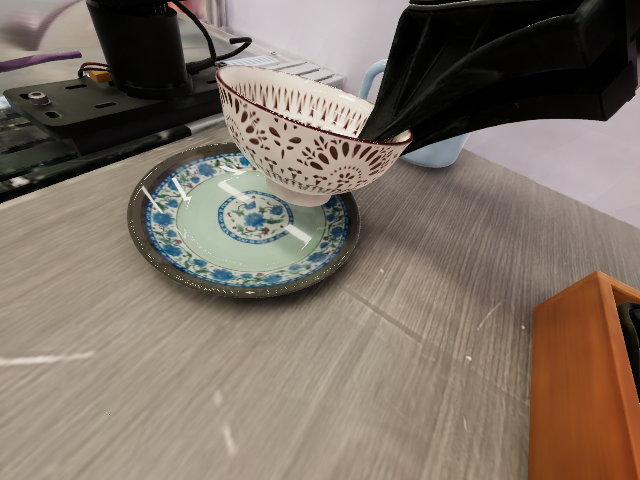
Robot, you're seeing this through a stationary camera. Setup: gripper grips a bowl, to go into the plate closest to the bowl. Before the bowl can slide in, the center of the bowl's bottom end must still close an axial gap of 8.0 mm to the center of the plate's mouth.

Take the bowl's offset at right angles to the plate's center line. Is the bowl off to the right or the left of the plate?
It's off to the right.
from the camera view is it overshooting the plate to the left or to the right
to the right
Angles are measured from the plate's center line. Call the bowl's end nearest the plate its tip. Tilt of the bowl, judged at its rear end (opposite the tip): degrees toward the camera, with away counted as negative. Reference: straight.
-8°
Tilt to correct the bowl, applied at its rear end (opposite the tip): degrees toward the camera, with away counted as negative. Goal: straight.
8°
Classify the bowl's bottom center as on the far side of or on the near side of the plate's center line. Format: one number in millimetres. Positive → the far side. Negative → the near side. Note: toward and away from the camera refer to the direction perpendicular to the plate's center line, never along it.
7.7
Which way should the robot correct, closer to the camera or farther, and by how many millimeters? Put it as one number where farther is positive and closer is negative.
-7.7 mm
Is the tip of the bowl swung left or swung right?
It's swung left.
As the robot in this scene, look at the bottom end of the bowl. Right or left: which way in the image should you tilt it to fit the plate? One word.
right
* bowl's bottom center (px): (298, 188)
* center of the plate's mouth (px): (256, 199)
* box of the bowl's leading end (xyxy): [264, 171, 329, 207]
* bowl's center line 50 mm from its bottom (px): (316, 117)
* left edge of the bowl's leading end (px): (264, 181)
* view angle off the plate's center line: 49°
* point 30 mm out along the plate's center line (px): (256, 162)
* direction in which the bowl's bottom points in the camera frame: [-0.28, 0.74, 0.61]
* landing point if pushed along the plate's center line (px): (296, 196)
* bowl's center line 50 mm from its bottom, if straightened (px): (309, 120)
